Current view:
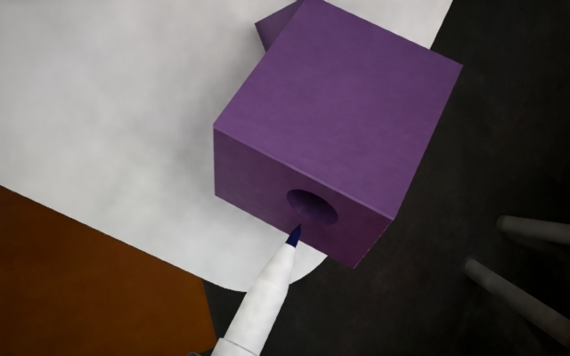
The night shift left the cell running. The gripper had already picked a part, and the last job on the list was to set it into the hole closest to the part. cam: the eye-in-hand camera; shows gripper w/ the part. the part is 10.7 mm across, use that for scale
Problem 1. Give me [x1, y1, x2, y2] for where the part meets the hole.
[150, 136, 370, 356]
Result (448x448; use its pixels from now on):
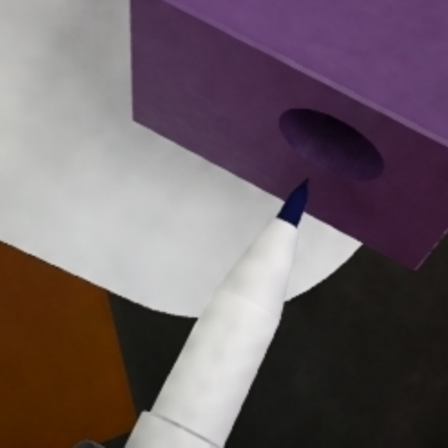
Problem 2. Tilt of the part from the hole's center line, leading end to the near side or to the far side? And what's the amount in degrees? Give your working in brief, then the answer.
Leading end at (308, 176)
30 mm back along its center line: (200, 402)
If it were straight, that would be at (189, 392)
The difference has a component of 4.4 px to the far side
At about 1.61 px/mm, that's 4.4 / 1.61 = 2.7 mm
Its tail end leans asin(2.7 / 30) = 5° that way, so its leading end points to the near side
Answer: Near side, 5°
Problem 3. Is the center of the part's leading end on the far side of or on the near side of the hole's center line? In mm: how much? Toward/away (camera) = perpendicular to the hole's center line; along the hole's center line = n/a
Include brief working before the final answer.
Leading end at (308, 176), hole at (330, 145)
Gap along the axis ≈ 3.9 mm
Pushed straight in, it lands at (322, 152)
Its miss has a component of 9.7 px to the far side
Scale that way ≈ 3.44 px/mm
Offset = 9.7 / 3.44 = 2.8 mm
Answer: Far side, 2.8 mm
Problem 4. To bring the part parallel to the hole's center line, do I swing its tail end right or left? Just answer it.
Left
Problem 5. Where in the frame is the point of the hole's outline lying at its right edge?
(382, 174)
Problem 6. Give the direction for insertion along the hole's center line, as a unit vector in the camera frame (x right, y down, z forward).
[0.46, -0.76, 0.46]
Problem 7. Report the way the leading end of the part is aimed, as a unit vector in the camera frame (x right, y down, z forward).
[0.43, -0.82, 0.38]
